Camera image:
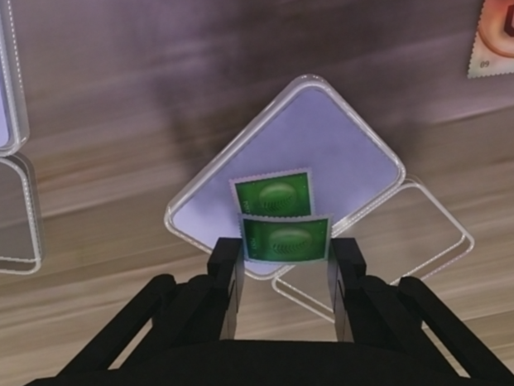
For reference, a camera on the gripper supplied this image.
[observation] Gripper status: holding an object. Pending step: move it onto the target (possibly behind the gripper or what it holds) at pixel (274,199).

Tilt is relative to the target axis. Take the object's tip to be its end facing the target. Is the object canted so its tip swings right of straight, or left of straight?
Right
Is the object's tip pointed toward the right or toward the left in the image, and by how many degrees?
Toward the right, 6.5°
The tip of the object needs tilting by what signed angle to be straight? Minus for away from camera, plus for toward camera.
-5.5°
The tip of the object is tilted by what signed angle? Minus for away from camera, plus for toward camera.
+5.5°
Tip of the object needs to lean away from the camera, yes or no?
Yes
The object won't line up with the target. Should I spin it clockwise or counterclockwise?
Spin it 5.2° counterclockwise.
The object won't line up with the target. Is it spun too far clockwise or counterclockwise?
It's spun 5.2° too far clockwise.
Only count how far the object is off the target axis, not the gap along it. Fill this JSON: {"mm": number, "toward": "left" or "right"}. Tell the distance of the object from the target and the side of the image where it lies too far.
{"mm": 2.2, "toward": "right"}
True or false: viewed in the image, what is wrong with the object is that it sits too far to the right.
True
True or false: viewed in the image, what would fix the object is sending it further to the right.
False
